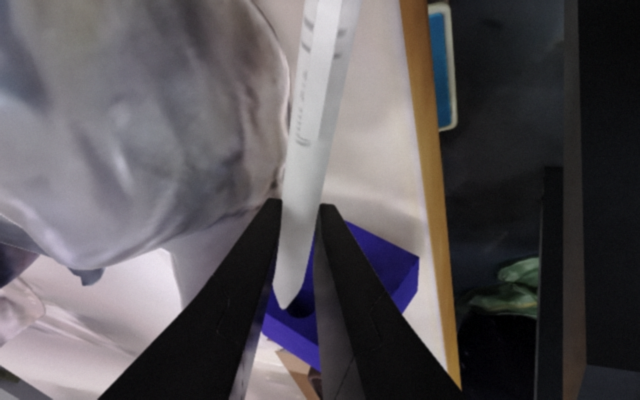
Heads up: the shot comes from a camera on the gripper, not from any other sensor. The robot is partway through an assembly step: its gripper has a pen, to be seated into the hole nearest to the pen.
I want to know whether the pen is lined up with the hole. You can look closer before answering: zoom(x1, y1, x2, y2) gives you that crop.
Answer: zoom(200, 230, 360, 390)
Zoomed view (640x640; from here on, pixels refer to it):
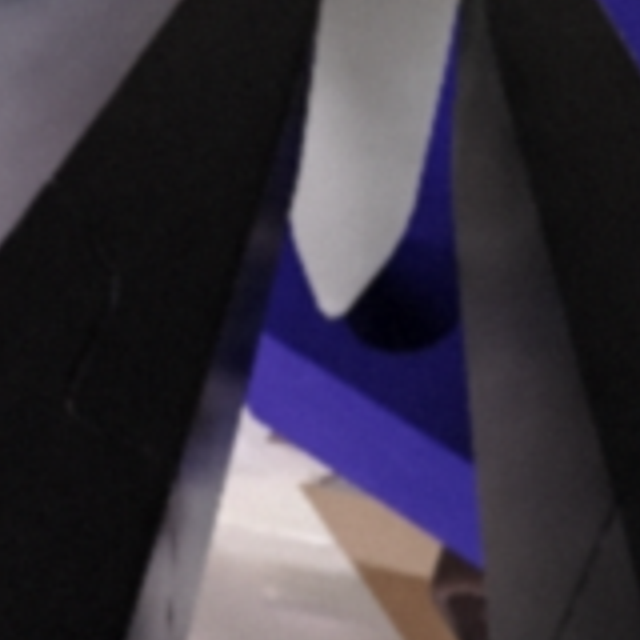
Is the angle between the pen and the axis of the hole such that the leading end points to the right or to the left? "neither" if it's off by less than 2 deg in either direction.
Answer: Left
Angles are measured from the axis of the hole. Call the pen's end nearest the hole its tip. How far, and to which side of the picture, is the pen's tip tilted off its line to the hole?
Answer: 13° to the left
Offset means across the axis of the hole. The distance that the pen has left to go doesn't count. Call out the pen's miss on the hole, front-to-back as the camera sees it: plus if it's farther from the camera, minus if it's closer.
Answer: -4.8 mm
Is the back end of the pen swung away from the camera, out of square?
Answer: No
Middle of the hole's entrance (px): (404, 294)
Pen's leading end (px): (331, 318)
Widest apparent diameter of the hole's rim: 129 px
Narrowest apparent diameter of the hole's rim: 113 px
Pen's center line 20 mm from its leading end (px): (349, 205)
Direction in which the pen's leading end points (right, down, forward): [-0.13, 0.62, 0.78]
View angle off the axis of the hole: 30 deg
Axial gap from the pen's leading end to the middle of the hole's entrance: 8.3 mm
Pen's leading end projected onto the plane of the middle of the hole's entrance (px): (345, 361)
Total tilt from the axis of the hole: 14 deg
